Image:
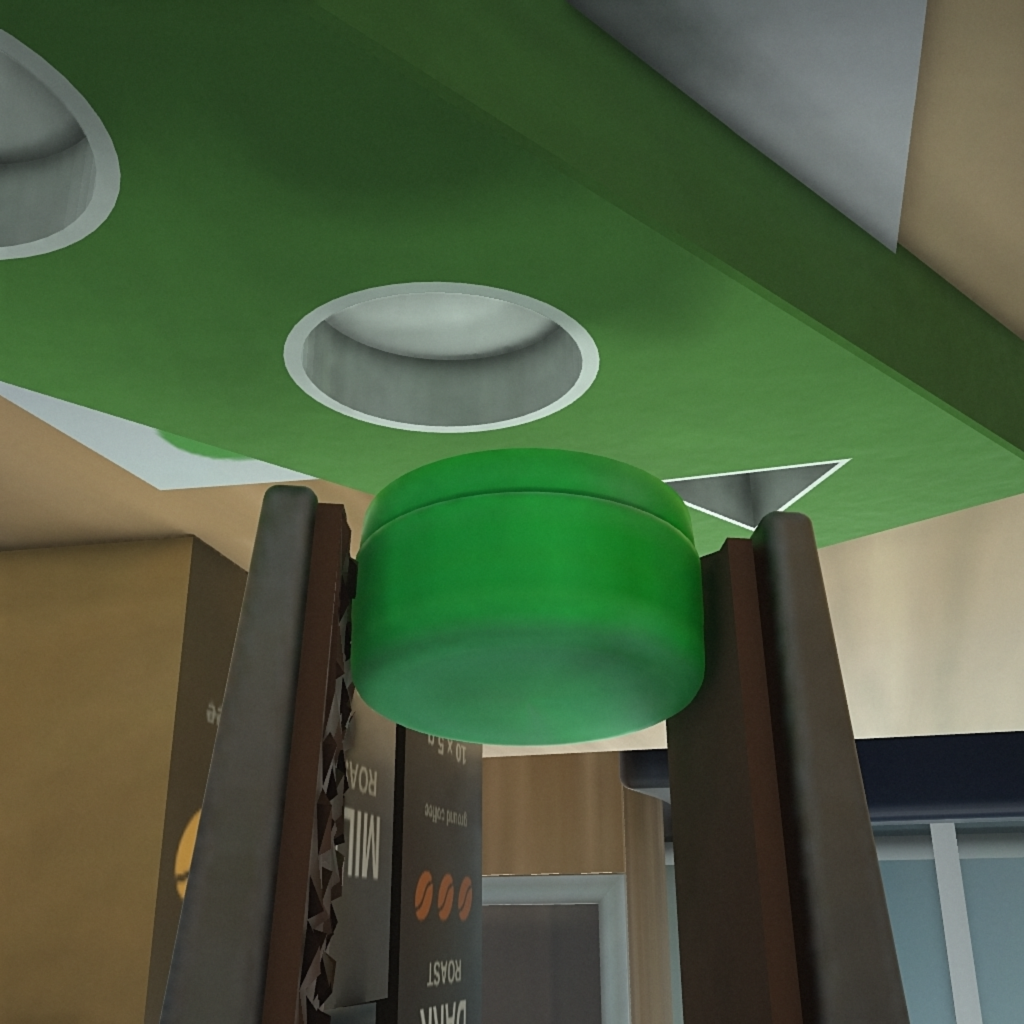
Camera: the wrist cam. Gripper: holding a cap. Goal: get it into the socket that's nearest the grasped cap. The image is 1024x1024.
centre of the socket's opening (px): [442, 367]
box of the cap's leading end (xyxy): [362, 447, 691, 602]
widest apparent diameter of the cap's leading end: 329 px
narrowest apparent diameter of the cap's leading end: 154 px
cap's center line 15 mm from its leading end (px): [527, 695]
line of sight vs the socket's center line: 62°
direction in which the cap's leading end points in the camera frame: [0.00, -0.88, 0.48]
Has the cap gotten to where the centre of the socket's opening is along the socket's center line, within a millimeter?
no
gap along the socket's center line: 25.3 mm
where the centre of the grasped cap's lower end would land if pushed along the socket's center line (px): [524, 289]
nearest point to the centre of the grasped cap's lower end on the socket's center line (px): [438, 586]
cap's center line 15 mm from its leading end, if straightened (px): [528, 702]
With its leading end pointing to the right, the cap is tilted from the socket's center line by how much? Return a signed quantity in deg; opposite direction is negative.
+1
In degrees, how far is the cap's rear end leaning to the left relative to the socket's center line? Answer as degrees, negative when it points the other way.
+1
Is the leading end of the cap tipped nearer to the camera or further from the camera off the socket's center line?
further
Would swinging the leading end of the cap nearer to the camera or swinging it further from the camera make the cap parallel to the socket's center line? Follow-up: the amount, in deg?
nearer, 8°
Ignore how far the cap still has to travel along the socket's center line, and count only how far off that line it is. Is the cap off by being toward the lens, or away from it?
Toward the lens, 16.1 mm.
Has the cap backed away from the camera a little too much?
No
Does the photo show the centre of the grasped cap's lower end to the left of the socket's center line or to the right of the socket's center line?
right
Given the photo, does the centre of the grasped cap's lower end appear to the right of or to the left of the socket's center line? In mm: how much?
right, 8.4 mm
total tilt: 8°
